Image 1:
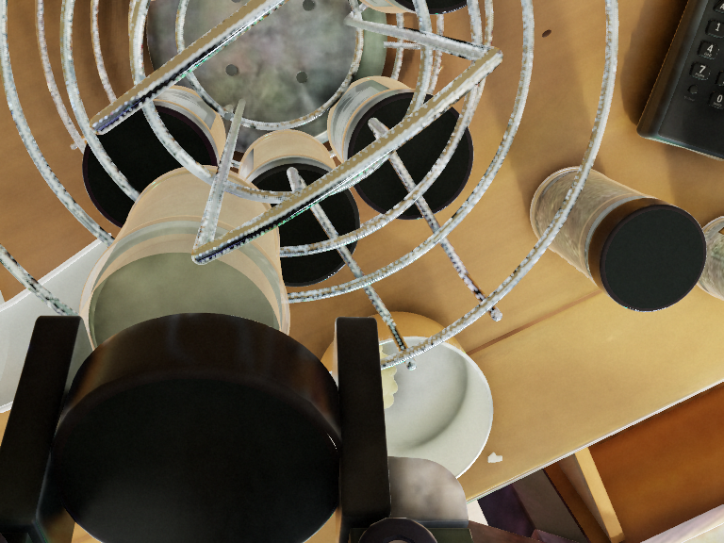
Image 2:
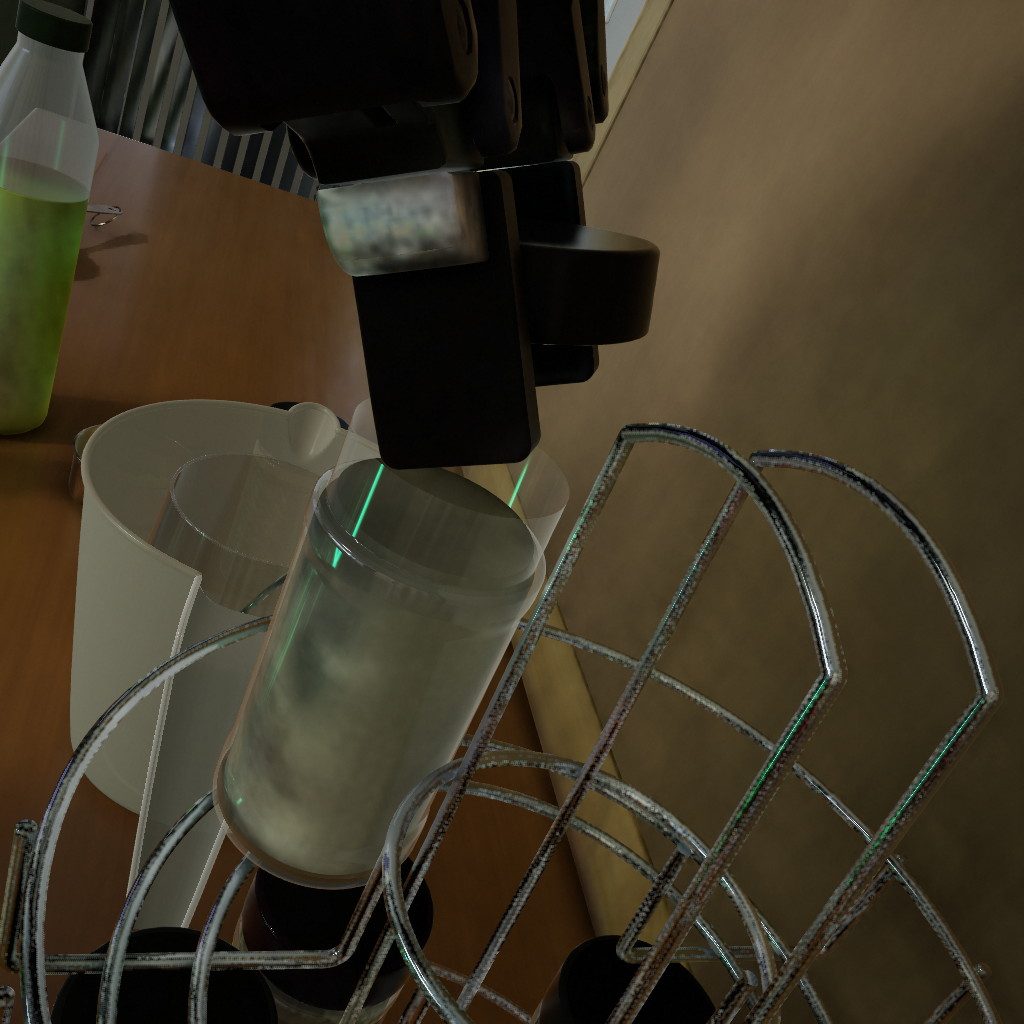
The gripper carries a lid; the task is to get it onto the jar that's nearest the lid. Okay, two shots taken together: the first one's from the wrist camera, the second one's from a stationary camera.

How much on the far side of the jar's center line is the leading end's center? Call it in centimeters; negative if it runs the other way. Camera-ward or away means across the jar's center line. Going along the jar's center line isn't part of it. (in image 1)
0.00

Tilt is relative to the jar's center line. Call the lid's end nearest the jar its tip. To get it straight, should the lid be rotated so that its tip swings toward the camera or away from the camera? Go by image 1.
Away from the camera
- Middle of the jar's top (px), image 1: (185, 326)
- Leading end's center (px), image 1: (208, 420)
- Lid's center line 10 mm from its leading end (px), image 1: (202, 466)
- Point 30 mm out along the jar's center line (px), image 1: (171, 388)
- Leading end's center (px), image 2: (504, 313)
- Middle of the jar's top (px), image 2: (437, 513)
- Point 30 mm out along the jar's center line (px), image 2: (498, 364)
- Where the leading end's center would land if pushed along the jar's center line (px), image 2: (419, 525)
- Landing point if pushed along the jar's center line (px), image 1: (218, 331)

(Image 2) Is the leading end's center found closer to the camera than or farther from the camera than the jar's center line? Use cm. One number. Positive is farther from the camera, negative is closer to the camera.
-0.65

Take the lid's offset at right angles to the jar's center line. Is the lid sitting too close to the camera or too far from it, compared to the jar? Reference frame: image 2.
Too close

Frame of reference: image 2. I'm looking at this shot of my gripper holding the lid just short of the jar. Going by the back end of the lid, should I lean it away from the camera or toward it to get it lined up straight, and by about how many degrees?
Toward the camera, 6°

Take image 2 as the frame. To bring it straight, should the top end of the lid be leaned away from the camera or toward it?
Lean it 6 degrees toward the camera.
